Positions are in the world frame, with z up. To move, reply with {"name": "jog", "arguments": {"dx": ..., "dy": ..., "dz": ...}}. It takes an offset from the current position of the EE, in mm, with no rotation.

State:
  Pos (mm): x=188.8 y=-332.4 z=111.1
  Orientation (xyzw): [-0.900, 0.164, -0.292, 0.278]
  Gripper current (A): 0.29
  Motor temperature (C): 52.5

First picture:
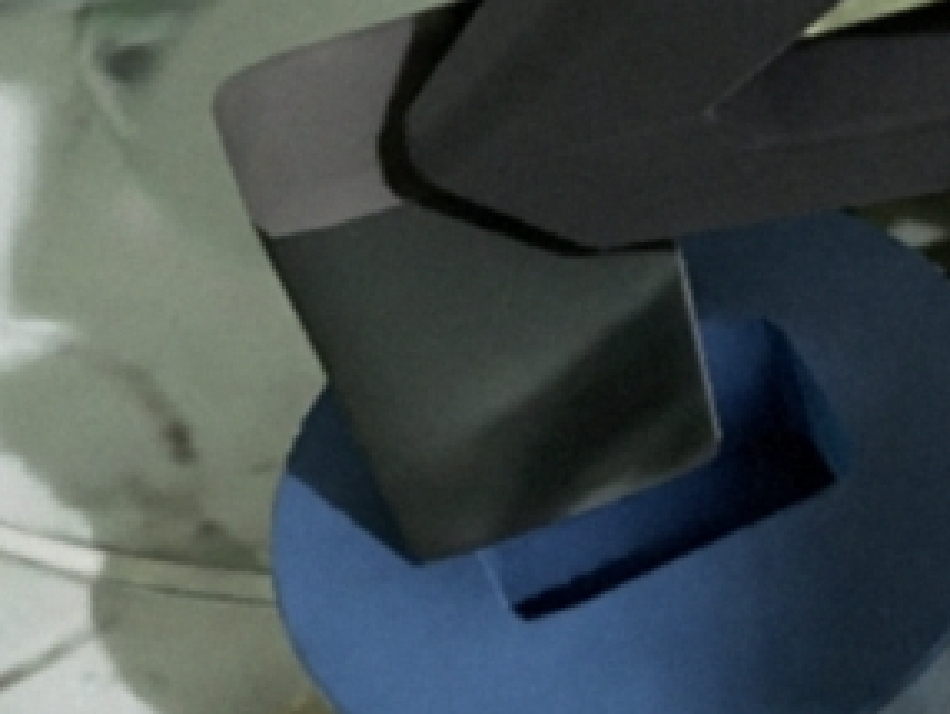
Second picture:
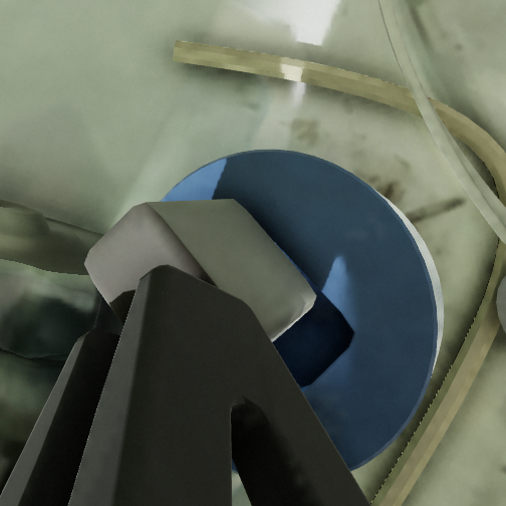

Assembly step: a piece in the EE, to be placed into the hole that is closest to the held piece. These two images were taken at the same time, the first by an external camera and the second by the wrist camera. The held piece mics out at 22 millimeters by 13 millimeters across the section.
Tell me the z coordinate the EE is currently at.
111.1 mm
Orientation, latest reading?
[-0.900, 0.164, -0.292, 0.278]
